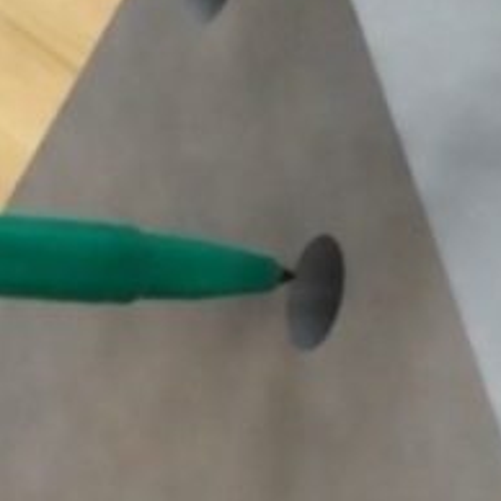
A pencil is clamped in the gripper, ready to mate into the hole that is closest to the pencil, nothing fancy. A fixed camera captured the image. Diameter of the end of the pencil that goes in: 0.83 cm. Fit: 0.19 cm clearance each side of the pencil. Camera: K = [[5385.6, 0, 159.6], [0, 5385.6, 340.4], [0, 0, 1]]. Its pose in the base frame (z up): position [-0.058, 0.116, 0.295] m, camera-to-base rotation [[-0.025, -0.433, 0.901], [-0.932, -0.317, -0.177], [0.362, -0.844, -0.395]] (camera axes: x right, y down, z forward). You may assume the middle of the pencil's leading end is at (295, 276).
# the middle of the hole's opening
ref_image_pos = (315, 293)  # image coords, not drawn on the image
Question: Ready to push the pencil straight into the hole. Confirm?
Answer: No. Tilt the pencil's back end 6° up in the image and 11° away from the camera, pivoting on its leading end. Shift the pencil 5 mm towards the camera. Then guide it straight in.
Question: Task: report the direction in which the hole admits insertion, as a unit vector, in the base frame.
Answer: [0.29, -0.96, 0.00]
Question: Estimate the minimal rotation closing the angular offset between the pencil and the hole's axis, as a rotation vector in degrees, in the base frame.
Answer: [1, 0, -12]
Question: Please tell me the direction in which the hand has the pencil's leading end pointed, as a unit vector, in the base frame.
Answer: [0.49, -0.87, 0.02]
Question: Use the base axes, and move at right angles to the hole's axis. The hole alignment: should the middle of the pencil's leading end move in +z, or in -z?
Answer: +z
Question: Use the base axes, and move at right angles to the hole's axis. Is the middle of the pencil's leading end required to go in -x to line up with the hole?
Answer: Yes
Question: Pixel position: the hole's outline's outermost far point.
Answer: (288, 287)
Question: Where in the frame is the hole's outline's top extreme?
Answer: (327, 235)
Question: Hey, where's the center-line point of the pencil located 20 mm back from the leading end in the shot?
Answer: (139, 265)
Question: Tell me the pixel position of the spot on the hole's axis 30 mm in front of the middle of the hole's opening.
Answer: (53, 239)
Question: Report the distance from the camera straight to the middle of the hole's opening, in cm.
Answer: 55.3 cm
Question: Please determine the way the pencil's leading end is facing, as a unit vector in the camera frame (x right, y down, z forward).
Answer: [0.81, 0.05, 0.59]
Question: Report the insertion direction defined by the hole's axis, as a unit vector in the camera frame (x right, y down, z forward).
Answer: [0.88, 0.18, 0.43]
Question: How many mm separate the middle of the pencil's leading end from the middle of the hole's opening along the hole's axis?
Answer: 0 mm
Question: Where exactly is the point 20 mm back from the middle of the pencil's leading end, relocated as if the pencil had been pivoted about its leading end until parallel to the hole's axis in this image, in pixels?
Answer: (123, 240)
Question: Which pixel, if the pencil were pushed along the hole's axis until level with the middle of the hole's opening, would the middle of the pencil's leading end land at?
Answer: (297, 276)
